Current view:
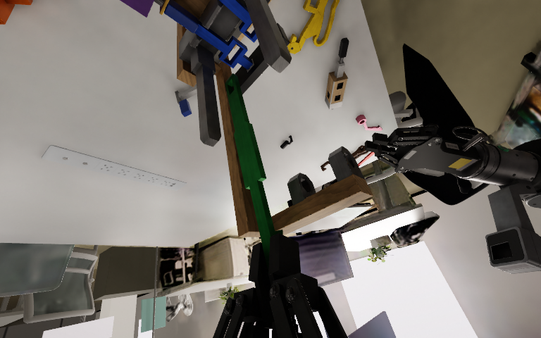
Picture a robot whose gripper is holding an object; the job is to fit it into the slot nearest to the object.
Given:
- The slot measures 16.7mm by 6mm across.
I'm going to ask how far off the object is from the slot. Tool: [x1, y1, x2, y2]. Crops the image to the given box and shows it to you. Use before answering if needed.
[190, 30, 290, 130]
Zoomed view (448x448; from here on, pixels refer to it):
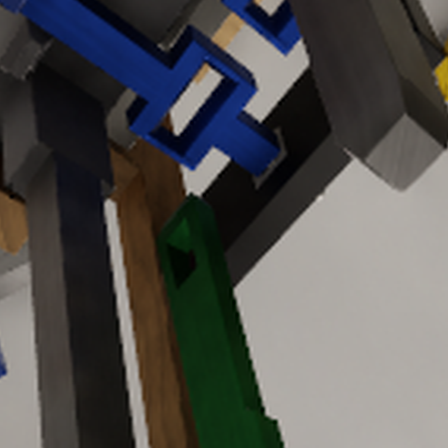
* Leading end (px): [180, 211]
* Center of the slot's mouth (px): [193, 109]
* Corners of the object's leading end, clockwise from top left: [189, 187], [203, 195], [172, 233], [158, 225]
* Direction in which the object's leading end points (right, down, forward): [-0.24, -0.86, 0.45]
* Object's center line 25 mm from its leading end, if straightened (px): [197, 300]
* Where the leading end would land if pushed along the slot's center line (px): [167, 140]
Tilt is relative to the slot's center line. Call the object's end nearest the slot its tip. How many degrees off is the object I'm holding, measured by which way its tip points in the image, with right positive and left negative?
-2°
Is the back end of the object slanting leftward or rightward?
It slants rightward.
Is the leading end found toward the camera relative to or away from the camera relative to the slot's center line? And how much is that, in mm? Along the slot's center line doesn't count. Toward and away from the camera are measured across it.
5 mm away
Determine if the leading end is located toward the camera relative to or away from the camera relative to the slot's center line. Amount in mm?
5 mm away
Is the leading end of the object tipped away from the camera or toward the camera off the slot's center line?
Toward
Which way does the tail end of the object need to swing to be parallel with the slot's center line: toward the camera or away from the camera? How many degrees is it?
3 degrees toward
